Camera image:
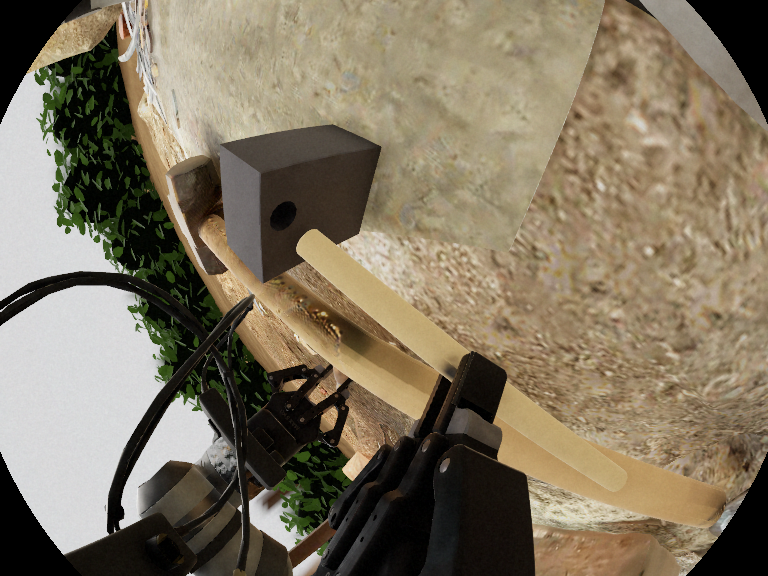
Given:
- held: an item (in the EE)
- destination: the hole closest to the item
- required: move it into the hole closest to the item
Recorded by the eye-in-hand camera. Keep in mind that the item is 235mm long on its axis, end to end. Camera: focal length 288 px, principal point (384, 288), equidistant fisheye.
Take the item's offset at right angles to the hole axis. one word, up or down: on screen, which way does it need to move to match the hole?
up

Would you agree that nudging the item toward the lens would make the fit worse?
No

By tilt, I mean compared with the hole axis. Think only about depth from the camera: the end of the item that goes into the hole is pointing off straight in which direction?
Toward the camera

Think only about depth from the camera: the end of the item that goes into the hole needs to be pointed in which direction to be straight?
Away from the camera
